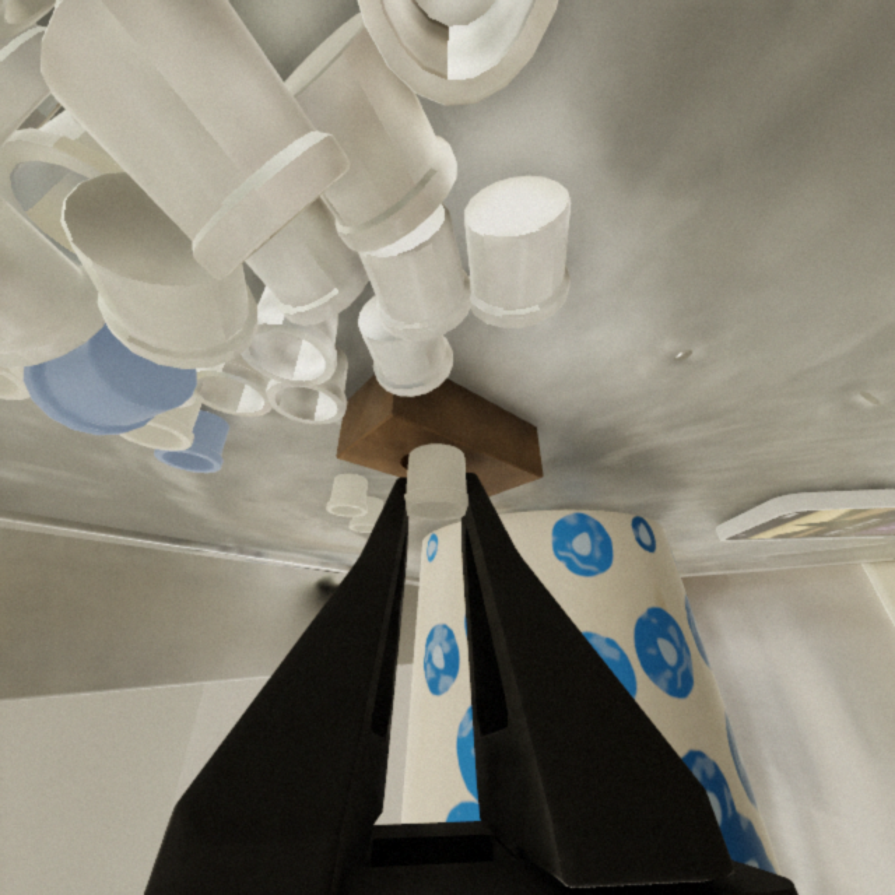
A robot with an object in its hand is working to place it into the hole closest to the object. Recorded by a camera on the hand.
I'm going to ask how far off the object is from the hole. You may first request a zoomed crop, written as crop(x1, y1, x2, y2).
crop(360, 390, 520, 550)
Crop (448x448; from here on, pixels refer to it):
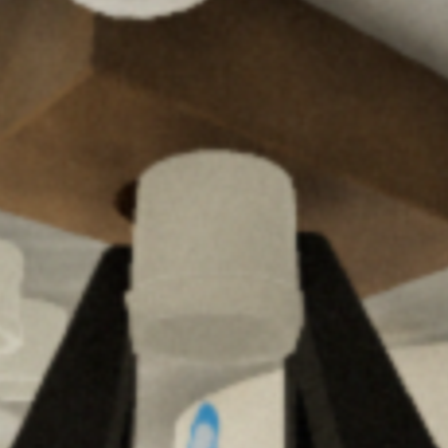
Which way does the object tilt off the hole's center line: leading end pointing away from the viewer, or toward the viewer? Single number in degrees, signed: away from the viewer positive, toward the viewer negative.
0
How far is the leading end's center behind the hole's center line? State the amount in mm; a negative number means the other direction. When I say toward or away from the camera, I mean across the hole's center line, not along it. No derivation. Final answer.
-9
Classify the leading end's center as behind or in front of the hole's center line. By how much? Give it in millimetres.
9 mm in front
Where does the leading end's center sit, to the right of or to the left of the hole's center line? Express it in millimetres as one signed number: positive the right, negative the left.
3
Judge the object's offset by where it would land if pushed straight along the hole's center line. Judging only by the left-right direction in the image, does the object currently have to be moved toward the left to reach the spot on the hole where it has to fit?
Yes
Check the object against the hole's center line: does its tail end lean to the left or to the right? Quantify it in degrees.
1° right
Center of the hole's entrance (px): (192, 205)
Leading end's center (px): (215, 185)
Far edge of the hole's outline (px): (192, 237)
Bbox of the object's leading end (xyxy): [137, 148, 292, 218]
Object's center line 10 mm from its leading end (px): (215, 273)
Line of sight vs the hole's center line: 65°
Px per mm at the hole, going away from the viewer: 3.7
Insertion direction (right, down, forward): [0.00, -0.88, 0.47]
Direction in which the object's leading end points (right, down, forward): [-0.01, -0.88, 0.47]
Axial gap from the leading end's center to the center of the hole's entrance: 2 mm
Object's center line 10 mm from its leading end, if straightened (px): (214, 273)
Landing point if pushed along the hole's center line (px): (215, 170)
